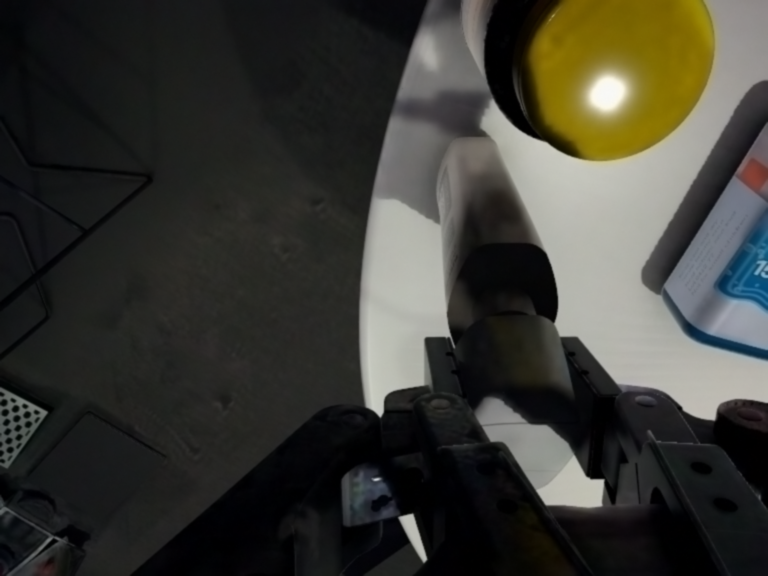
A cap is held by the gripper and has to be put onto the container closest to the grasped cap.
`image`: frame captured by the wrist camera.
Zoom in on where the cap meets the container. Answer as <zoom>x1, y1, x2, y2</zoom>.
<zoom>450, 280, 660, 490</zoom>
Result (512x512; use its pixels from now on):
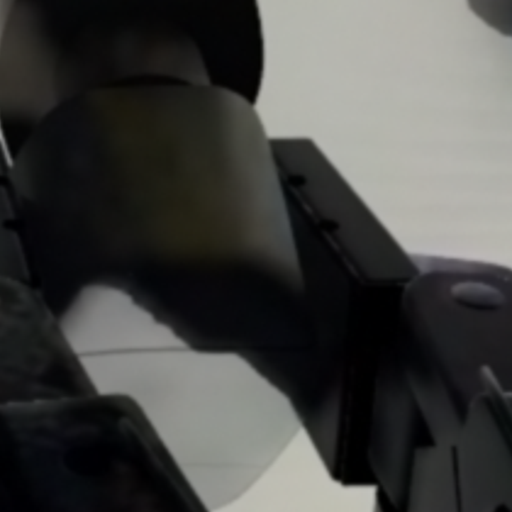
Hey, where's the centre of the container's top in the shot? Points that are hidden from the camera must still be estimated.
[145, 140]
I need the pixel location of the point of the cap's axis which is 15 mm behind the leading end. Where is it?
[155, 342]
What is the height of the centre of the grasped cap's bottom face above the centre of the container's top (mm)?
6.4
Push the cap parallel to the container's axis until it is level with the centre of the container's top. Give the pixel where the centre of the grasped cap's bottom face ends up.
[123, 191]
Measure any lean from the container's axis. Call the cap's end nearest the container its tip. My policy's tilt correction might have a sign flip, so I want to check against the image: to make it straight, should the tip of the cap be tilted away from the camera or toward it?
The tip should be tilted away from the camera.
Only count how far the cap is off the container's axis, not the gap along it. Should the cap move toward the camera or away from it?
toward
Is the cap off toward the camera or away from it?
away
